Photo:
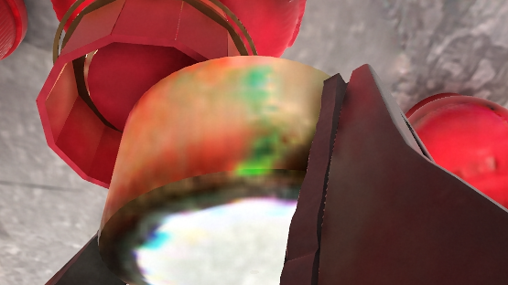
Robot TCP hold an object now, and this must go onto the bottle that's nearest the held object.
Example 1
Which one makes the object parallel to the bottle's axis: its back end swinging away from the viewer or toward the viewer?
Toward
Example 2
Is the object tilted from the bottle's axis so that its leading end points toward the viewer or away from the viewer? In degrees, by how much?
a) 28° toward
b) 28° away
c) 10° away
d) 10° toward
d
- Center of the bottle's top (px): [149, 129]
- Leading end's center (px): [249, 149]
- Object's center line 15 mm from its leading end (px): [252, 217]
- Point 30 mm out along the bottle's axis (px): [121, 259]
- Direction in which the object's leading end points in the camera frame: [-0.09, -0.77, 0.63]
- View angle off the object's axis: 50°
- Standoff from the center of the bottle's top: 5.8 mm
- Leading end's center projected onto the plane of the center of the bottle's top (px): [247, 130]
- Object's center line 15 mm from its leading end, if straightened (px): [253, 208]
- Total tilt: 10°
